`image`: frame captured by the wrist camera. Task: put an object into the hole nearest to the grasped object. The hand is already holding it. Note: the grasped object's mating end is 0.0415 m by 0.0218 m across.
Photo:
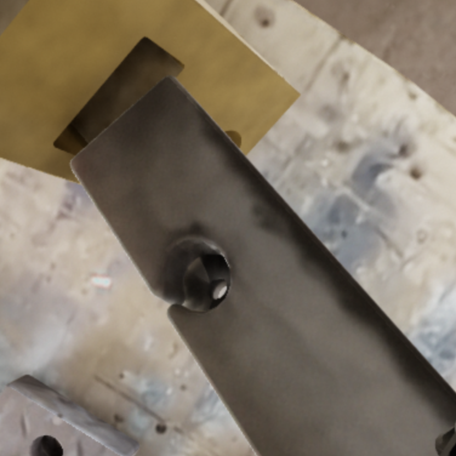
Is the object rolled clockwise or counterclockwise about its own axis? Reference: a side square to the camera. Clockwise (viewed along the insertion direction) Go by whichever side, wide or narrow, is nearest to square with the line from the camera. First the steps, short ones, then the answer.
Across its leading end, its midline runs from (88, 178) to (182, 91)
Square to the camera, that would run from (82, 173) to (187, 96)
So it's rolled about 8° counterclockwise
So: Counterclockwise
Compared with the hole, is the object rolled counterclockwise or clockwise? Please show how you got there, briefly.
Across its leading end, its midline runs from (88, 178) to (182, 91)
Matched to the hole, that would run from (94, 181) to (177, 86)
So it's rolled about 8° clockwise
So: Clockwise
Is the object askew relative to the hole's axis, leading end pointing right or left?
Right
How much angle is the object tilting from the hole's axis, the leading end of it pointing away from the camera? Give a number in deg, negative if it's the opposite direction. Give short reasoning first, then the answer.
Leading end at (135, 134)
50 mm back along its center line: (216, 238)
If it were straight, that would be at (234, 245)
The difference has a component of 14.7 px towards the camera
At about 1.51 px/mm, that's 14.7 / 1.51 = 9.7 mm
Its tail end leans asin(9.7 / 50) = 11° that way, so its leading end points away from the camera
So: 11
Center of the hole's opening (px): (120, 104)
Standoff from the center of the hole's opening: 11.6 mm
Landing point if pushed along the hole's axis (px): (114, 111)
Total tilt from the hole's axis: 12°
